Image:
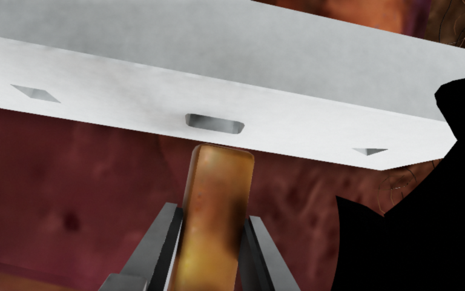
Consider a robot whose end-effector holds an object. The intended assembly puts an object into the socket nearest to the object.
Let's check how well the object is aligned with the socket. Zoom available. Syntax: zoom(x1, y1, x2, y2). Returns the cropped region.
zoom(80, 41, 330, 291)
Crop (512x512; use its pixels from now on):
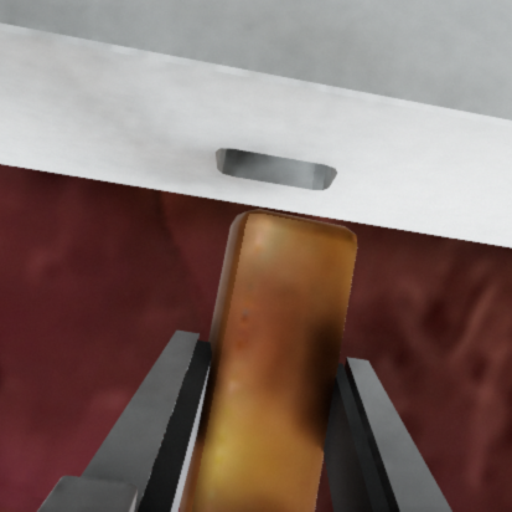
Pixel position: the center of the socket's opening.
[275, 171]
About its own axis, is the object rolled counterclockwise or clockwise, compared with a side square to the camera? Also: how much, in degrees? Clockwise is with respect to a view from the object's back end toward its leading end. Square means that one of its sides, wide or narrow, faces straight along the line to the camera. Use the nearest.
clockwise, 15°
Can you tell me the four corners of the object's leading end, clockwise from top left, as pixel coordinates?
[234, 210], [248, 204], [362, 228], [335, 231]
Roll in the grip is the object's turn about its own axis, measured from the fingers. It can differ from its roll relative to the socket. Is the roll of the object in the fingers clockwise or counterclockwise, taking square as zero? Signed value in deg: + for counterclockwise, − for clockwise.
-10
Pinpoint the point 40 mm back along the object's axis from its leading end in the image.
[256, 447]
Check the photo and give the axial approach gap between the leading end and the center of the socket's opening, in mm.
10.6 mm
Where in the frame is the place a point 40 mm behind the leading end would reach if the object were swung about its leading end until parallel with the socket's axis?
[262, 456]
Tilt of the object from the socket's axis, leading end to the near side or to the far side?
near side
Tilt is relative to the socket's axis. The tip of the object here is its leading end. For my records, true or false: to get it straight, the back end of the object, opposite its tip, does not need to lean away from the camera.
True
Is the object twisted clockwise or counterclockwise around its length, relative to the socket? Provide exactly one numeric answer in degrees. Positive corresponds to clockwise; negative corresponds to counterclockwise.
11
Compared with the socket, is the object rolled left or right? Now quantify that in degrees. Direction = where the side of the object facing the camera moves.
right, 11°
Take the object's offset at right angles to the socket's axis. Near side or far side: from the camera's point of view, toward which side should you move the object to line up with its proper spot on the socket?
Far side
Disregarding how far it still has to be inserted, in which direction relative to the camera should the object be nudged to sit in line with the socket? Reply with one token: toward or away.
away
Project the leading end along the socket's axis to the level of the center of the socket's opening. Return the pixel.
[303, 164]
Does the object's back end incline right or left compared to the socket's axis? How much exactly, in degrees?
left, 2°
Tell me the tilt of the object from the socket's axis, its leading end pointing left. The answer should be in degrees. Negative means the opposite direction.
-2
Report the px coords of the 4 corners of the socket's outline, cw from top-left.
[214, 145], [341, 167], [326, 192], [217, 174]
